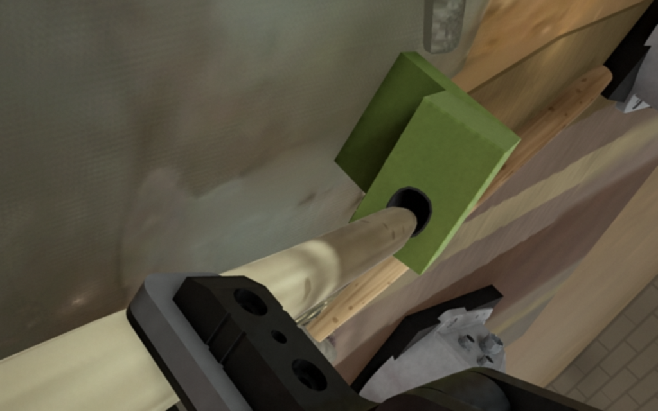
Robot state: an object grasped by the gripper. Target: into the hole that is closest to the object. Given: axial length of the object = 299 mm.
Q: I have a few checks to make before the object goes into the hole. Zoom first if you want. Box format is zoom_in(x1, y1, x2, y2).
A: zoom_in(300, 140, 480, 320)
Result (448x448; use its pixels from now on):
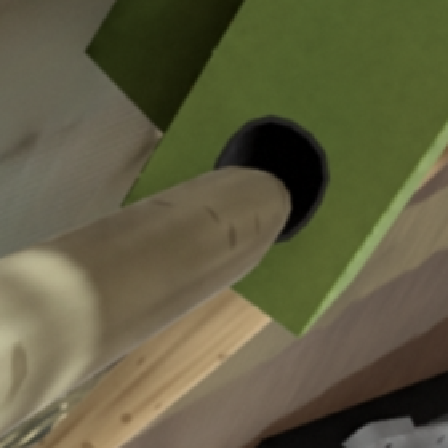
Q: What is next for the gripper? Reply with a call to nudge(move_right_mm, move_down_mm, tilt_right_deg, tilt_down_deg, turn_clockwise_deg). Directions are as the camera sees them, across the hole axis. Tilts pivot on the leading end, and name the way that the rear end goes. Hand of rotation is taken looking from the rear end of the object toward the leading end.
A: nudge(1.6, -5.0, -4, 8, 0)
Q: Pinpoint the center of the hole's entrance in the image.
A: (268, 181)
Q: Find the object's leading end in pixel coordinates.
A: (252, 210)
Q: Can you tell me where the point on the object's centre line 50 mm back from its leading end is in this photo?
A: (172, 255)
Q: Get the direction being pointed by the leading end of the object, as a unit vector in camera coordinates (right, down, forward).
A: [0.36, -0.11, 0.93]
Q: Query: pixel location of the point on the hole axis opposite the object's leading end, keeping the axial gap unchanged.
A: (261, 186)
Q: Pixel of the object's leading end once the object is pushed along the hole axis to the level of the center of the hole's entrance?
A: (259, 205)
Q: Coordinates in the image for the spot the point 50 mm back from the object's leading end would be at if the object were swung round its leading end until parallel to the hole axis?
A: (147, 295)
